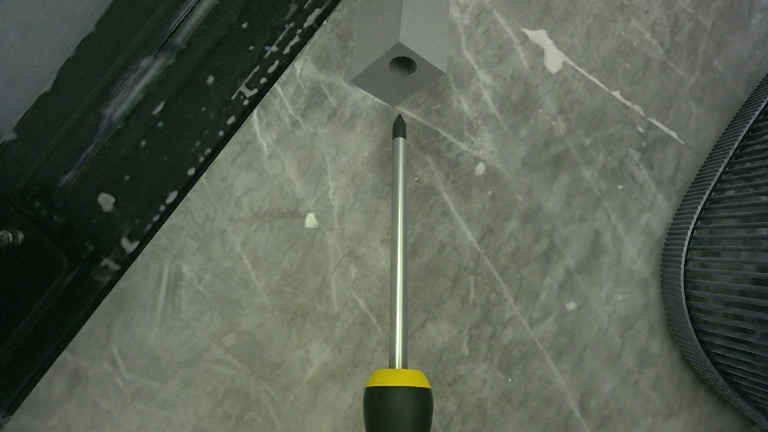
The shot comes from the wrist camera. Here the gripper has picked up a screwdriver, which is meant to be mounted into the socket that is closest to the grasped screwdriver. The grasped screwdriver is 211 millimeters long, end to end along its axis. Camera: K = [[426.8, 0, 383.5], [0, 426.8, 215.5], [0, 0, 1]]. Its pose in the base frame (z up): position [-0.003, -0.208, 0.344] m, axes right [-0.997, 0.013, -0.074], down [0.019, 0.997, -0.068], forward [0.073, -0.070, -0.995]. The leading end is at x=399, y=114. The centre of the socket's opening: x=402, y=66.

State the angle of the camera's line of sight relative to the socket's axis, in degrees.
49

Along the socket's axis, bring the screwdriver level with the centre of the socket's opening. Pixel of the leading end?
x=403, y=77

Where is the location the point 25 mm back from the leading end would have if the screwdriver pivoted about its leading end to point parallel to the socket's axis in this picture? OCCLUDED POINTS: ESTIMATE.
x=394, y=167

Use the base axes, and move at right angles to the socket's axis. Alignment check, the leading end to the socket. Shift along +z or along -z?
+z

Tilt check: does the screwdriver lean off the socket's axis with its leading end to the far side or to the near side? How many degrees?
5° to the far side

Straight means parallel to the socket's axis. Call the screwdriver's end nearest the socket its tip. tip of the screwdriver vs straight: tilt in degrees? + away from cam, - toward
+5°

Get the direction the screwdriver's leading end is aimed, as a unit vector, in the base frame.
[0.00, -0.92, -0.38]

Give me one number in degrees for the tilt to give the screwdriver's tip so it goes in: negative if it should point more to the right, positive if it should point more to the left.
-4°

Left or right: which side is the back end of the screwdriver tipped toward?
Right

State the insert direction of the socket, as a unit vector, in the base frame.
[-0.08, -0.95, -0.31]

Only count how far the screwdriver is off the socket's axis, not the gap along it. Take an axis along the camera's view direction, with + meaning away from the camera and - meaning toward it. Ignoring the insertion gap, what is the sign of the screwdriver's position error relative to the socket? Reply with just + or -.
+

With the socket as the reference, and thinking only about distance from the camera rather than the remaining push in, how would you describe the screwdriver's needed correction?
Closer to the camera
